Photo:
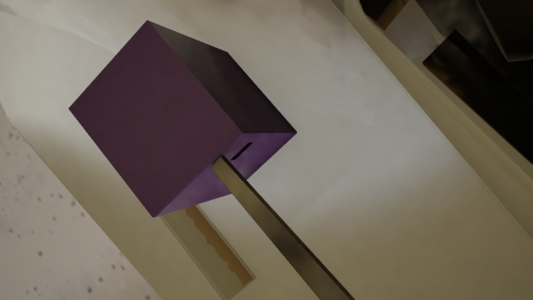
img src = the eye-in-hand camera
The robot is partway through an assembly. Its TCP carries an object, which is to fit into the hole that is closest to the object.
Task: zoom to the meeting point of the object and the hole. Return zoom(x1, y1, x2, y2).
zoom(160, 110, 290, 240)
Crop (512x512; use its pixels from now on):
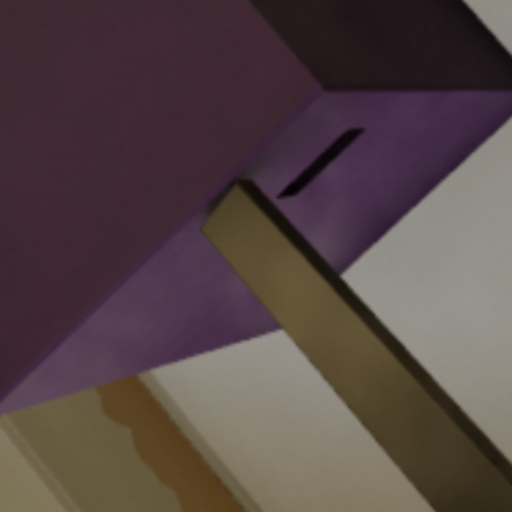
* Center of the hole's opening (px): (320, 163)
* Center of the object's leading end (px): (225, 204)
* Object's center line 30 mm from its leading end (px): (444, 455)
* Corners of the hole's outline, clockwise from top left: (274, 198), (347, 129), (366, 128), (295, 195)
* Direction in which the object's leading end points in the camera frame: [-0.64, -0.69, 0.35]
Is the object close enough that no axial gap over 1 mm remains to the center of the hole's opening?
Yes
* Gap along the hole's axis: 1 mm
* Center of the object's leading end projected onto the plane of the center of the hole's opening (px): (219, 197)
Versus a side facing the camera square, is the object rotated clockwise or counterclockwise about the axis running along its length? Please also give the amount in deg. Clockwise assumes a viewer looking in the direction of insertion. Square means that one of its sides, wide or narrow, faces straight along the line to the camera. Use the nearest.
Counterclockwise, 26 degrees
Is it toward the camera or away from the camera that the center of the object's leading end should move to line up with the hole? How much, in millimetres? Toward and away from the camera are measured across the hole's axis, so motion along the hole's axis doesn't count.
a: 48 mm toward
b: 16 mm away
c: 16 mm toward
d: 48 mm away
b
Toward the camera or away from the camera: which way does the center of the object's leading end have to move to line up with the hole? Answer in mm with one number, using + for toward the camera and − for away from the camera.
-16
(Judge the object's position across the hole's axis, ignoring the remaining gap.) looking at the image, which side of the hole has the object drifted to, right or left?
left
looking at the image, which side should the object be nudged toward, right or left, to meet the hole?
right
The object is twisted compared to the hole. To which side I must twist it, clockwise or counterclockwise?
Clockwise
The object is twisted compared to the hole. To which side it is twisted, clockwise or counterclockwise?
Counterclockwise
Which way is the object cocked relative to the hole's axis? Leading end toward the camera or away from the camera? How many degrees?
Away, 11 degrees
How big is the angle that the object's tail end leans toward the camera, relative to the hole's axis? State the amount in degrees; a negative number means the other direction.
+11
